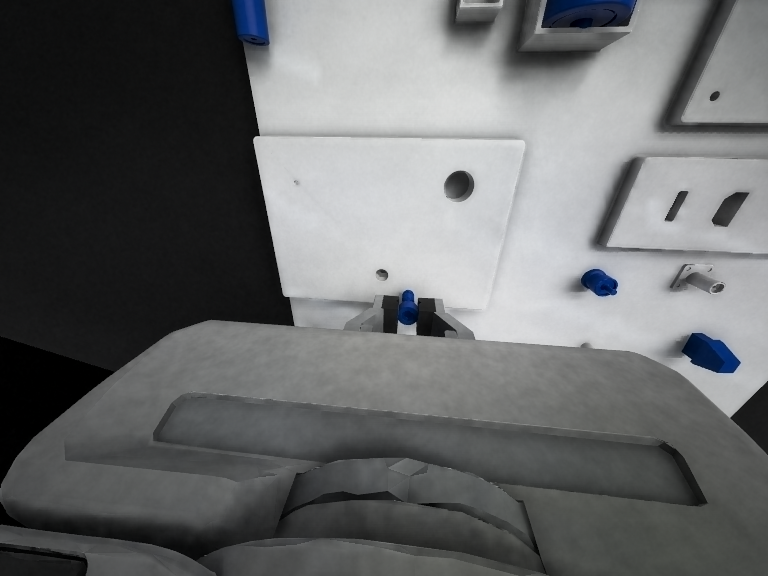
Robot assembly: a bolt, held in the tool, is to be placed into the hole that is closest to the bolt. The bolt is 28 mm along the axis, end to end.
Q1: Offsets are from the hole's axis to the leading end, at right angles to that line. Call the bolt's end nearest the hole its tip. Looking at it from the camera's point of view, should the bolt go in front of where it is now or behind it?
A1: front
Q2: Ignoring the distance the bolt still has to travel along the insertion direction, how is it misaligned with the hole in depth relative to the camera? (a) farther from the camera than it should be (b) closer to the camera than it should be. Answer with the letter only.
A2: a
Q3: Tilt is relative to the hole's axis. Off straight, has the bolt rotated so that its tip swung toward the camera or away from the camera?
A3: Away from the camera
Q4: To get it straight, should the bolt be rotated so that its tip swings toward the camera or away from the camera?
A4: Toward the camera
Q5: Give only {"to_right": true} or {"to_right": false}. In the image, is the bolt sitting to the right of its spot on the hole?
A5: {"to_right": true}
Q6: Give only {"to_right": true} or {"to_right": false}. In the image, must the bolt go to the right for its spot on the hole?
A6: {"to_right": false}
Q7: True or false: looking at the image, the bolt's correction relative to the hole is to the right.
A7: False
